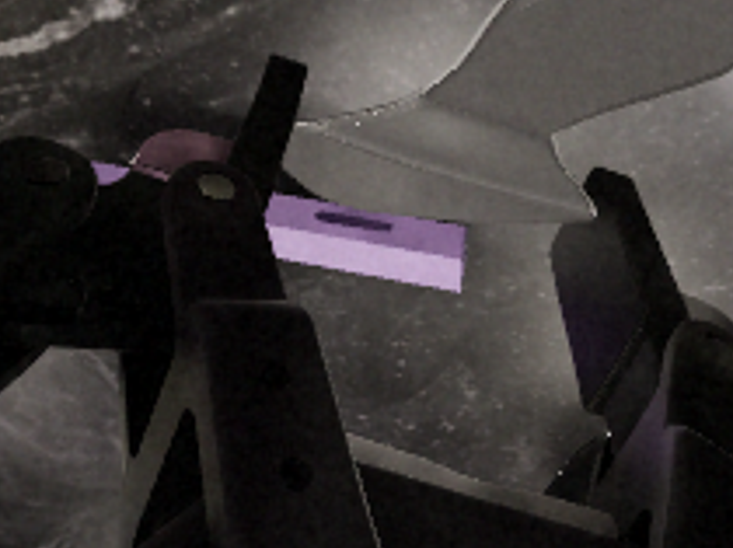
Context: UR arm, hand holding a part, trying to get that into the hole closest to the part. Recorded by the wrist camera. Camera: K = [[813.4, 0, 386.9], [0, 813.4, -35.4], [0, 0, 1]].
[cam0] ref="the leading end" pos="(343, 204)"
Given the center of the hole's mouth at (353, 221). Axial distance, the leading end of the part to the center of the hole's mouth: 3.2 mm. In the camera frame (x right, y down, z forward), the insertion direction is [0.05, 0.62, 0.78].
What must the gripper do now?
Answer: Swing the part's tail end 11° left and 19° away from the camera, pivoting on its leading end. Shift the part 1.9 mm right and 4.9 mm towards the camera. Then slide it straight in.
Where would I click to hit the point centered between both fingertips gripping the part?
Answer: (432, 150)
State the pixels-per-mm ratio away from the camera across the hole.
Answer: 3.3
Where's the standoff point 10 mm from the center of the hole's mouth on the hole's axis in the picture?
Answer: (350, 209)
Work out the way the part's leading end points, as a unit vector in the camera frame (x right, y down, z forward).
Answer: [-0.22, 0.38, 0.90]
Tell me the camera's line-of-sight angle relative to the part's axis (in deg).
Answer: 12°
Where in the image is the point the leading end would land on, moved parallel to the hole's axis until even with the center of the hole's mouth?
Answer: (344, 208)
